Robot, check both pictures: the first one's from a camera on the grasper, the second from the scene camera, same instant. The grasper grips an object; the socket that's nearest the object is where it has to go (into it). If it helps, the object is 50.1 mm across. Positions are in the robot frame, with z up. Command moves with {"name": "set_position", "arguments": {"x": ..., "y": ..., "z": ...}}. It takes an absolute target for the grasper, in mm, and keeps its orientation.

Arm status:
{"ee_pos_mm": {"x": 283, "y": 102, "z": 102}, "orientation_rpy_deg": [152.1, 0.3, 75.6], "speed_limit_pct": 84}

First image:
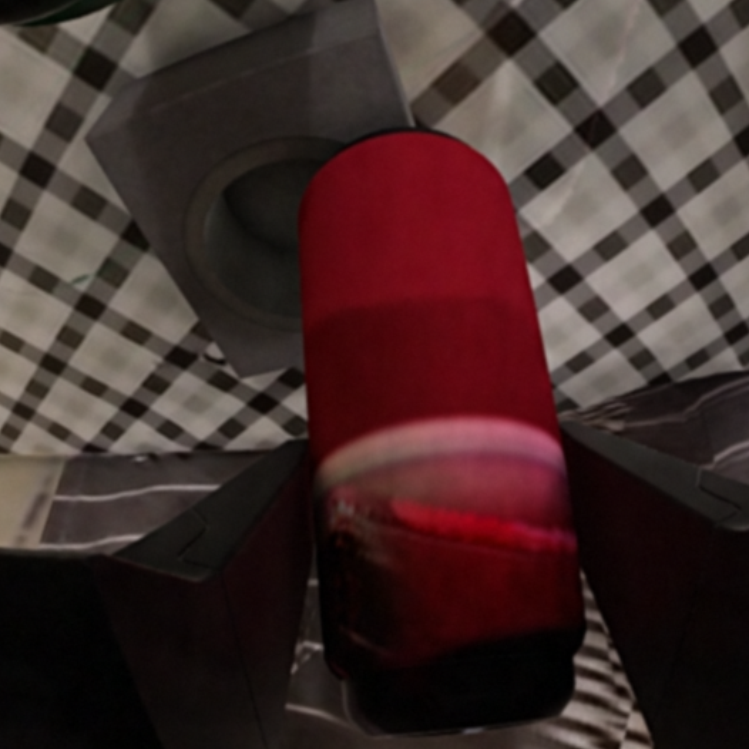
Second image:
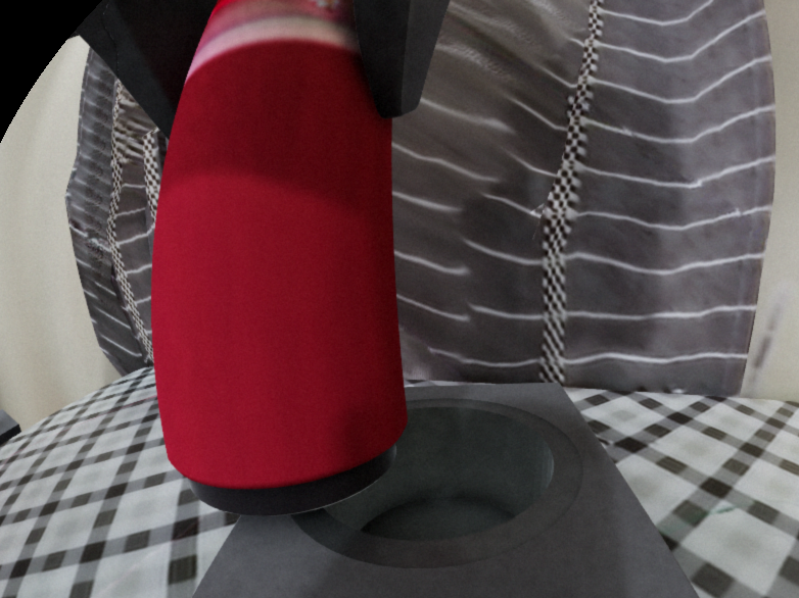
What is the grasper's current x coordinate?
283
